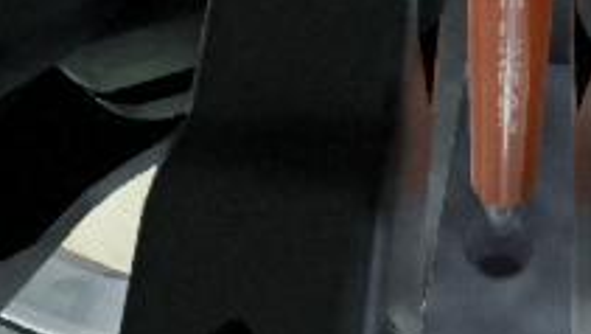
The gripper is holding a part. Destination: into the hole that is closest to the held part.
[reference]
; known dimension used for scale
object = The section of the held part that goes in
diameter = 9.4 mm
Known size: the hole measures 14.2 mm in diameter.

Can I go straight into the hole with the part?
Not yet. Tilt the part's back end 4 deg nearer to the camera, pivoting on its leading end. Then guide it straight in.
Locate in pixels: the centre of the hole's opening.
(498, 244)
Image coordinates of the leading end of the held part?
(501, 237)
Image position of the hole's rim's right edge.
(533, 245)
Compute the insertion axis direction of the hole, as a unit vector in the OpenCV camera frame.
[0.09, 0.56, 0.82]
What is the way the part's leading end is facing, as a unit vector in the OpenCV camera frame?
[0.08, 0.61, 0.79]
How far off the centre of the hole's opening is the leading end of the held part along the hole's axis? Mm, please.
1.1 mm
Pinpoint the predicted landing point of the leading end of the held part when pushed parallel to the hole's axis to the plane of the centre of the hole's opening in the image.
(501, 240)
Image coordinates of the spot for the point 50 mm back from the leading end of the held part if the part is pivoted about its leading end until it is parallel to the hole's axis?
(503, 104)
